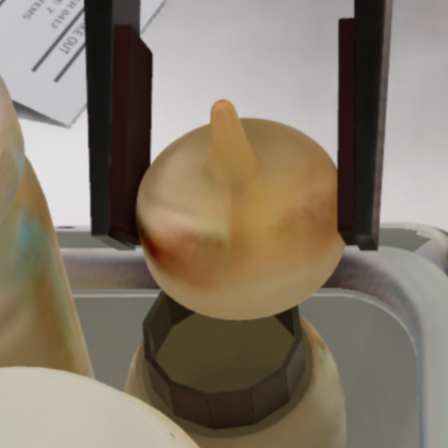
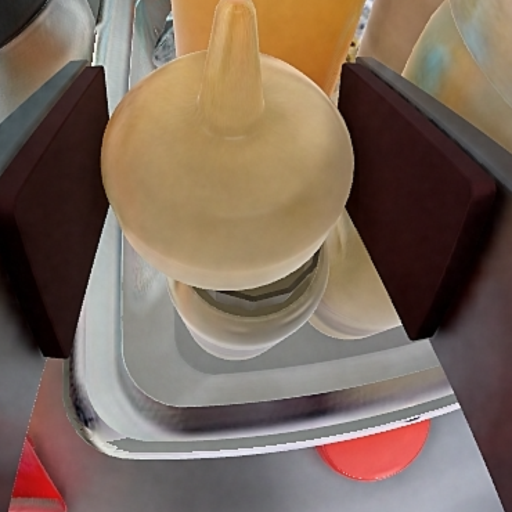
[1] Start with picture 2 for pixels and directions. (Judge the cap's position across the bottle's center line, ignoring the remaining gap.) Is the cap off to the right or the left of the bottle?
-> It's off to the left.

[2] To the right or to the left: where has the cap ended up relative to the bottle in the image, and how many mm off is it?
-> To the left, 7.2 mm

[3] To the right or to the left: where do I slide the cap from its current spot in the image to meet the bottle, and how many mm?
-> To the right, 7.2 mm

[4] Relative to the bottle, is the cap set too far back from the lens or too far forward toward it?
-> Too far forward toward the lens, 2.7 mm.

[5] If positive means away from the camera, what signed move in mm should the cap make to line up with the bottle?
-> +2.7 mm

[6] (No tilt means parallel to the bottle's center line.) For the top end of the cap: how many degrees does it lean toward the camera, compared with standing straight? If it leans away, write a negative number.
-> -2°
